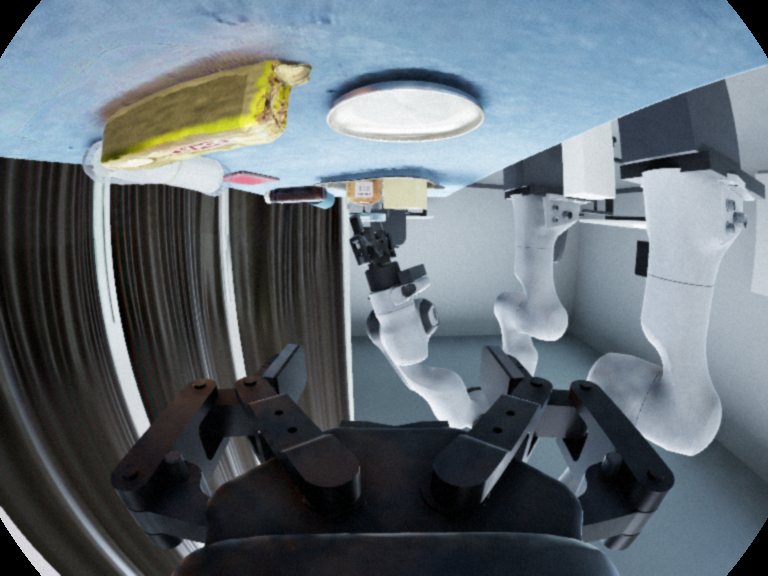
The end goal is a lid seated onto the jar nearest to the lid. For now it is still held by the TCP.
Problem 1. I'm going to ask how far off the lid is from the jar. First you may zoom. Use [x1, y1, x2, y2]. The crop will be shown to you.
[320, 170, 420, 270]
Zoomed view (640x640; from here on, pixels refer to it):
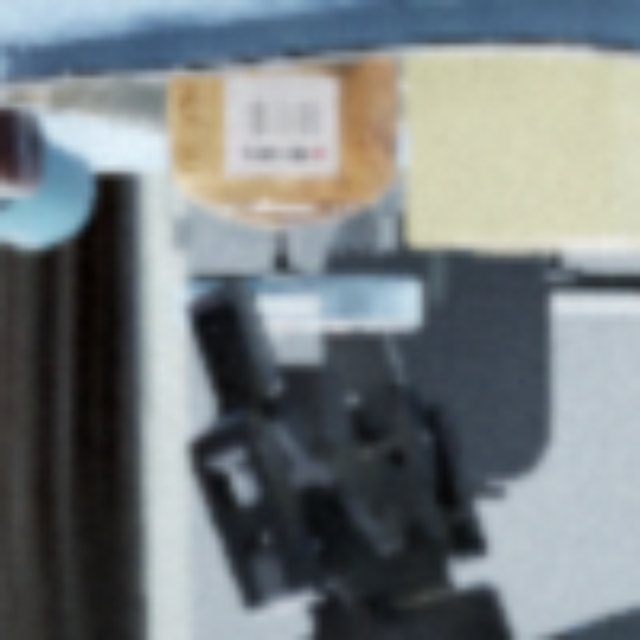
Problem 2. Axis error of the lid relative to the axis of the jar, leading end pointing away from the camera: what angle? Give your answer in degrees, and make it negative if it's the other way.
1
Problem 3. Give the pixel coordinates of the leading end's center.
(297, 285)
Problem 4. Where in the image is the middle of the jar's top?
(282, 249)
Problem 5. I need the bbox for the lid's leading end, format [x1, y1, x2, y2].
[173, 277, 421, 292]
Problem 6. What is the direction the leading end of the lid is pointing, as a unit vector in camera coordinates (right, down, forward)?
[-0.02, -0.98, -0.18]
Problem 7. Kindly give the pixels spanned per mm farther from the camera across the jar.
0.2
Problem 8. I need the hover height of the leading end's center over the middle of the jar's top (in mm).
13.7 mm
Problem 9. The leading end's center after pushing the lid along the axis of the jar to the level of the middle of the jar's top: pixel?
(297, 245)
